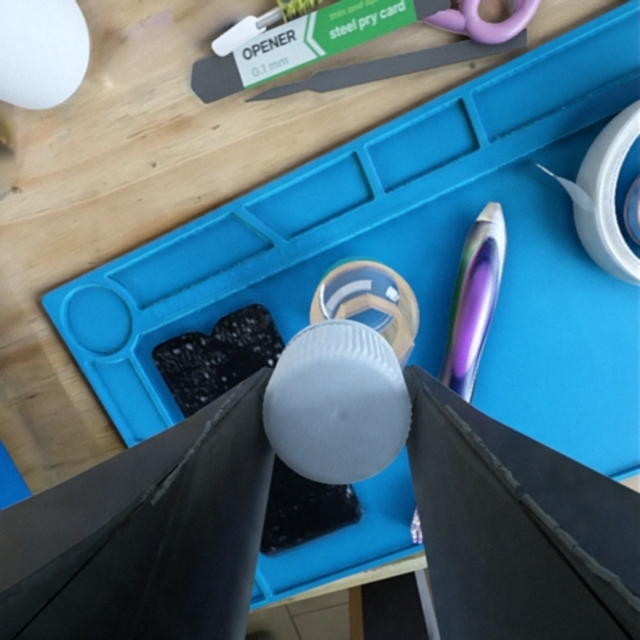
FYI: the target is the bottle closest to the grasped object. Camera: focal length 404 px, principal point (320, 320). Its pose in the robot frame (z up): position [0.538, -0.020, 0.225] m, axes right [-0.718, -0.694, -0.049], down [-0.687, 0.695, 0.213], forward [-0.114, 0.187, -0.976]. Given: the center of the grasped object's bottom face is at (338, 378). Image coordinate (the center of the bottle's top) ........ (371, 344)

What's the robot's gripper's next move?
Move the grasped object 10.5 mm right and 1.1 mm closer to the camera. Then slide it straight on.

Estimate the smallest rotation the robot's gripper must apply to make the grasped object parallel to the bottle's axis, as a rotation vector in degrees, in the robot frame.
[2, 0, 0]

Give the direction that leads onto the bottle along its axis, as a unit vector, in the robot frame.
[0.00, 0.00, -1.00]

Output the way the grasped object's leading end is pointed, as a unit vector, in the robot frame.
[0.01, -0.03, -1.00]

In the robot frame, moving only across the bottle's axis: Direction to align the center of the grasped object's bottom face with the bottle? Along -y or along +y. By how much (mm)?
-y, 9.0 mm
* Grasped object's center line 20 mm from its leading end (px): (336, 413)
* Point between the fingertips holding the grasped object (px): (337, 360)
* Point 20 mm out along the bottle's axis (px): (377, 365)
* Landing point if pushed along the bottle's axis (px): (338, 352)
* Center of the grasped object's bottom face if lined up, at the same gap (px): (378, 369)
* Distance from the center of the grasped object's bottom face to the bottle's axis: 10.6 mm
